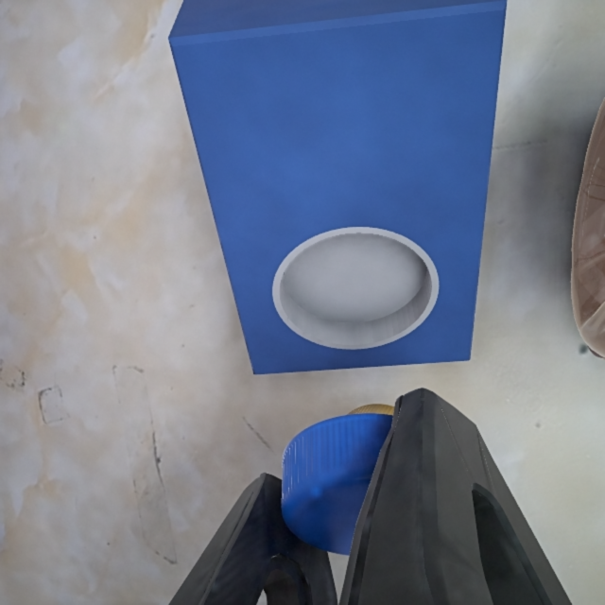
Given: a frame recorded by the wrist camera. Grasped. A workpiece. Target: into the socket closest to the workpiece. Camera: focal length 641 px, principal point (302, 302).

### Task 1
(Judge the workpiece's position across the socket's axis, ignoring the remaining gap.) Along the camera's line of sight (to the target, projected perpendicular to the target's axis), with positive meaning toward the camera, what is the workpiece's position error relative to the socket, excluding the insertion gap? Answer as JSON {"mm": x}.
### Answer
{"mm": -11.2}

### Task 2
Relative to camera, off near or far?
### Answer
Far
